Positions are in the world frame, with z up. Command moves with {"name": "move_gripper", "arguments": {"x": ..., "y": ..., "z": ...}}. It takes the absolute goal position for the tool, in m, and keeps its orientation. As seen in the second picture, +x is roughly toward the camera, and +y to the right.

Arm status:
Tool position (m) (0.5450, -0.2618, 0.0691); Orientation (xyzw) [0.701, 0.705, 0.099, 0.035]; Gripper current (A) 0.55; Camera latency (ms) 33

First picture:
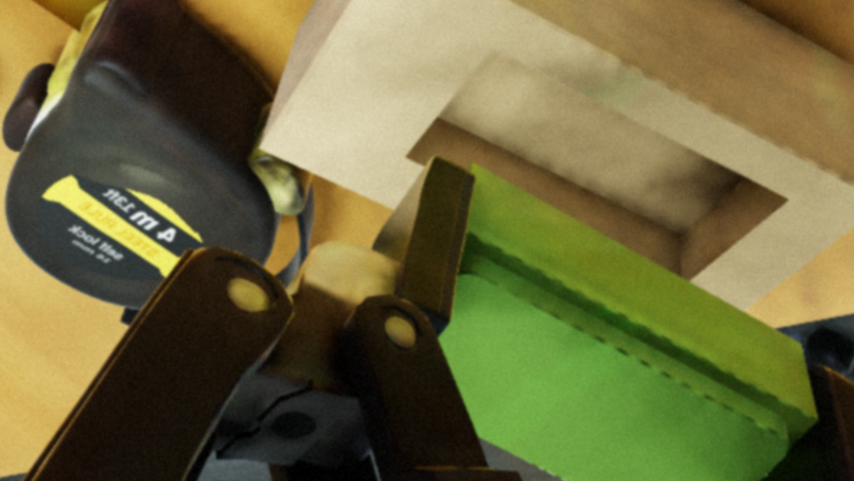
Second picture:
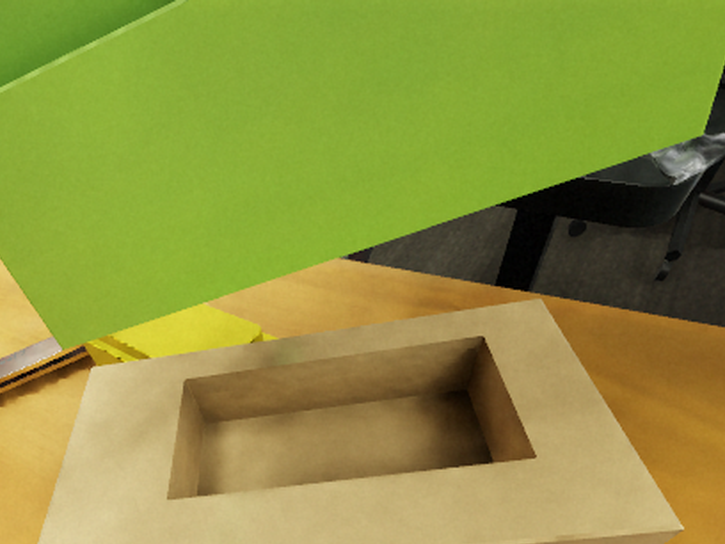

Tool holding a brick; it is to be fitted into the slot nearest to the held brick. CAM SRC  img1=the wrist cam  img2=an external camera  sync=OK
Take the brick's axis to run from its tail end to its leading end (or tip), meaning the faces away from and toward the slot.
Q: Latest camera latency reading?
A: 33 ms
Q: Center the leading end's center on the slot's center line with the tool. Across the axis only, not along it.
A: {"name": "move_gripper", "arguments": {"x": 0.5446, "y": -0.2616, "z": 0.0691}}
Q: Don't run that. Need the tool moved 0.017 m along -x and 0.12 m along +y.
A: {"name": "move_gripper", "arguments": {"x": 0.5280, "y": -0.1418, "z": 0.0691}}
